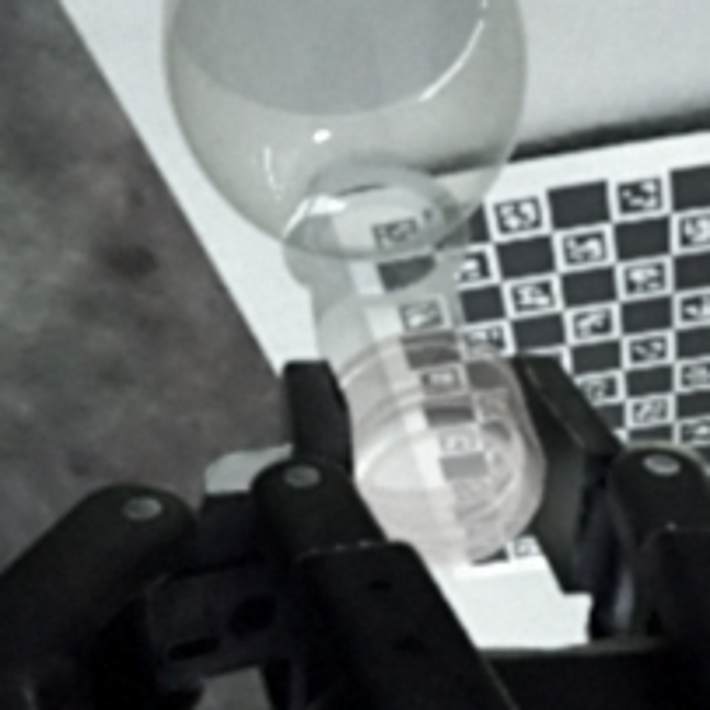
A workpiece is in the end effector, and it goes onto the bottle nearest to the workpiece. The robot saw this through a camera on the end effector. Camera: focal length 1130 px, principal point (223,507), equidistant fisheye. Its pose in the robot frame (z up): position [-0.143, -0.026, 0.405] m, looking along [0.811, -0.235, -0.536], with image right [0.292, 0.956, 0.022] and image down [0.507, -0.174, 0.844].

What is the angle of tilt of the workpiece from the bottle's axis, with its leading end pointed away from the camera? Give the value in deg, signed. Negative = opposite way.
15

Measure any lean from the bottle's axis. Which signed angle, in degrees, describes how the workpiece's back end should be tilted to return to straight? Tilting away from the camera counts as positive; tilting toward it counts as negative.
+15°

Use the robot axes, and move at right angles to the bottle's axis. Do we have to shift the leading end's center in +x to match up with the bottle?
no

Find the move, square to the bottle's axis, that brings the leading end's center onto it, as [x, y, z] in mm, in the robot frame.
[-6.3, -2.5, 0.0]

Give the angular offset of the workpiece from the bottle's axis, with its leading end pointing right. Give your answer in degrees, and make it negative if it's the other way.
-4

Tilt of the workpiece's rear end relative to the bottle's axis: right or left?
right

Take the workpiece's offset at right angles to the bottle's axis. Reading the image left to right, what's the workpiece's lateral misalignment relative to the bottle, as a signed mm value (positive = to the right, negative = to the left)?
+2.9 mm

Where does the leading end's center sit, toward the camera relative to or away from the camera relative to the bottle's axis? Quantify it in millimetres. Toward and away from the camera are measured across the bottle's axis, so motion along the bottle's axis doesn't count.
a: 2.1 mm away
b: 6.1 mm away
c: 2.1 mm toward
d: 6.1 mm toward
b

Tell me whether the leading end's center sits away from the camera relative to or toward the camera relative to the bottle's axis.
away
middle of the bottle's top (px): (377,250)
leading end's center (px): (421,413)
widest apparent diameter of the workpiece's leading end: 202 px
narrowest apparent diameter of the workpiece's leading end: 158 px
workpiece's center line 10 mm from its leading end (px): (432,455)
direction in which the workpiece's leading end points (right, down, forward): [-0.02, -0.67, 0.74]
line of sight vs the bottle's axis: 45°
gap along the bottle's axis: 29.6 mm
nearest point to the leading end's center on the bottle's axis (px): (398,392)
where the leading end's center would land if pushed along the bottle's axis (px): (398,273)
